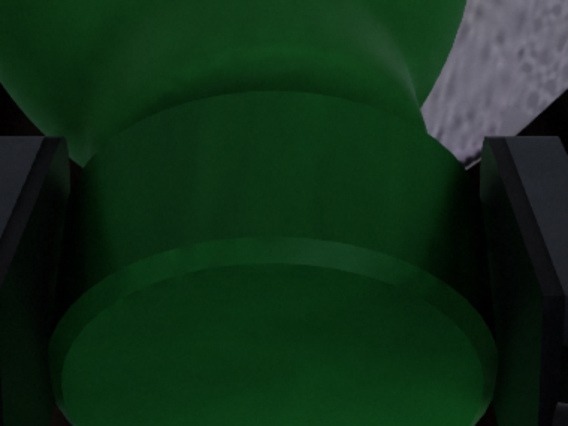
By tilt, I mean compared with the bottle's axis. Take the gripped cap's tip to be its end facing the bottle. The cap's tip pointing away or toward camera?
toward
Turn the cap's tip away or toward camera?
away
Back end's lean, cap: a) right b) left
b
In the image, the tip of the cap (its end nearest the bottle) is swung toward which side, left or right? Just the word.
right
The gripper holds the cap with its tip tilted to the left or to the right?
The tip is tilted to the right.
